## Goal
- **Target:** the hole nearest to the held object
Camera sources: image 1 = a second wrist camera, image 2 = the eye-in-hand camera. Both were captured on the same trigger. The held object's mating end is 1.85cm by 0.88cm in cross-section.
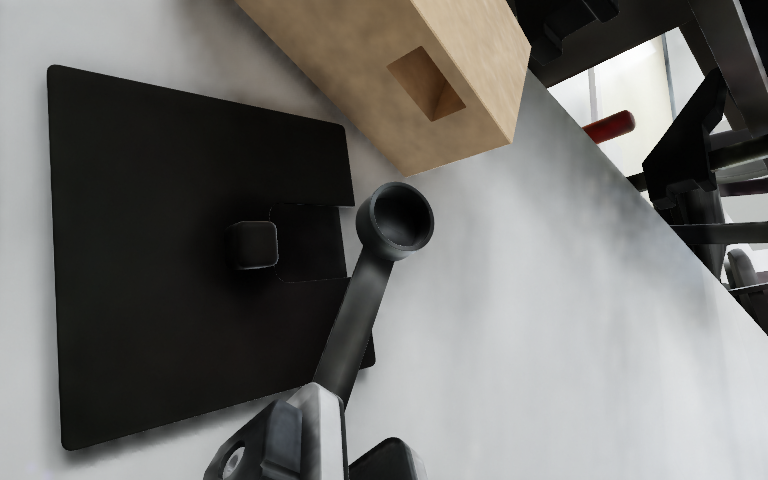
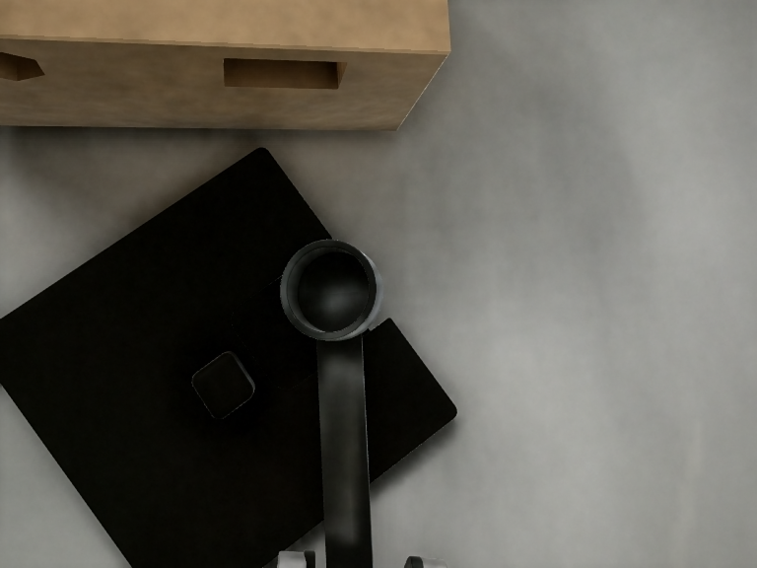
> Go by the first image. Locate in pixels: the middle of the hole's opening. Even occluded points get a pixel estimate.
(426, 87)
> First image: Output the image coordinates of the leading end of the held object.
(404, 192)
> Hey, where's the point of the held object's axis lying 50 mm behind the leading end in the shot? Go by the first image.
(342, 378)
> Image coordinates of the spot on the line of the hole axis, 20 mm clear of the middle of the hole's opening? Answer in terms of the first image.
(408, 136)
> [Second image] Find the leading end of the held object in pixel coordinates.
(330, 242)
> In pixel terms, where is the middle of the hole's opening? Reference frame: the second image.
(284, 74)
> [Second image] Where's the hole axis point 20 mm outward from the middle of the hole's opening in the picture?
(288, 176)
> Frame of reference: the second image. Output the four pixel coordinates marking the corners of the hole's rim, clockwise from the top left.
(223, 58), (348, 62), (338, 89), (224, 86)
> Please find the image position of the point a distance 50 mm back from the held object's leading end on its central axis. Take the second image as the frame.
(345, 507)
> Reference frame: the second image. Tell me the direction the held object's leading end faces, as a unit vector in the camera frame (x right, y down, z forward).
[-0.06, -0.99, 0.10]
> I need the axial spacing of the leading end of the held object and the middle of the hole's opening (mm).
32 mm
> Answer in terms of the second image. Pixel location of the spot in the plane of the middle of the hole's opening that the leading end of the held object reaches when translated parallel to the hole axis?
(322, 82)
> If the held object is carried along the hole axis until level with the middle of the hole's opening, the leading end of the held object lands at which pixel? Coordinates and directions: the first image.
(432, 110)
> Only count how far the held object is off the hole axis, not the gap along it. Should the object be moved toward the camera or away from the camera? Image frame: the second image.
toward the camera
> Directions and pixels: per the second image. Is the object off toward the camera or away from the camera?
away from the camera
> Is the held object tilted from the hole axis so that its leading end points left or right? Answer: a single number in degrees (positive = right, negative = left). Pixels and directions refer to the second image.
-1
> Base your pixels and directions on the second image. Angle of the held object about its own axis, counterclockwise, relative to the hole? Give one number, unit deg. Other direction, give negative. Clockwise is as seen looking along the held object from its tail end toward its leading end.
21
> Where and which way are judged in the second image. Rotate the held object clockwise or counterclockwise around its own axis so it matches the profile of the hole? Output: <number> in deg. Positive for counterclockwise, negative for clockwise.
-21
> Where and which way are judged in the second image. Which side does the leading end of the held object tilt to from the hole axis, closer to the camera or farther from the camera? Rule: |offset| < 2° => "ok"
ok
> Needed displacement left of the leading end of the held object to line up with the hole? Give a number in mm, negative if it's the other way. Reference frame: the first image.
4
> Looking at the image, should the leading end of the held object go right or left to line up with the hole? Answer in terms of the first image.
left
